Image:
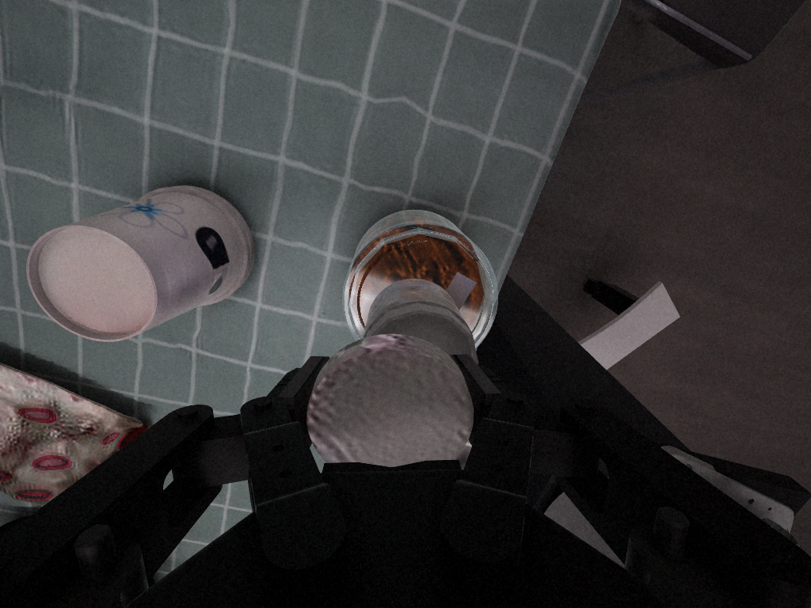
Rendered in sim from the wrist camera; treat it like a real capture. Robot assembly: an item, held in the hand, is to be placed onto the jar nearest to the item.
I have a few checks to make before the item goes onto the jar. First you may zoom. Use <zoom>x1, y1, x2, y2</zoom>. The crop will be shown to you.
<zoom>220, 250, 540, 570</zoom>
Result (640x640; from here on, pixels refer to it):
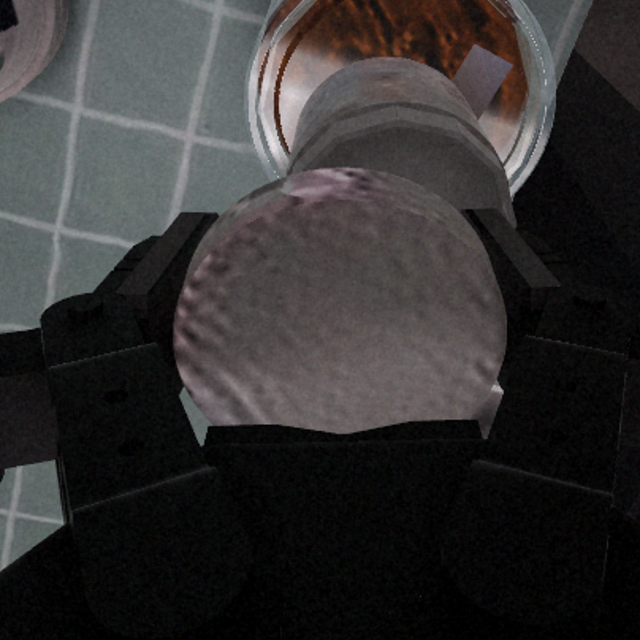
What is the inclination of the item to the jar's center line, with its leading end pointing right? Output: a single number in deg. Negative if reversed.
0
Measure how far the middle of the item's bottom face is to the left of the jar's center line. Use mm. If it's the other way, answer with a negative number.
+12.1
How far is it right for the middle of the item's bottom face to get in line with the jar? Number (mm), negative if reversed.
+12.1
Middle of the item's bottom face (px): (341, 306)
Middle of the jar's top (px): (399, 229)
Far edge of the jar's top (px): (405, 327)
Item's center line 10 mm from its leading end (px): (341, 343)
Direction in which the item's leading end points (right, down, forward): [-0.04, -0.37, 0.93]
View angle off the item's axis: 36°
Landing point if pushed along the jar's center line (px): (340, 234)
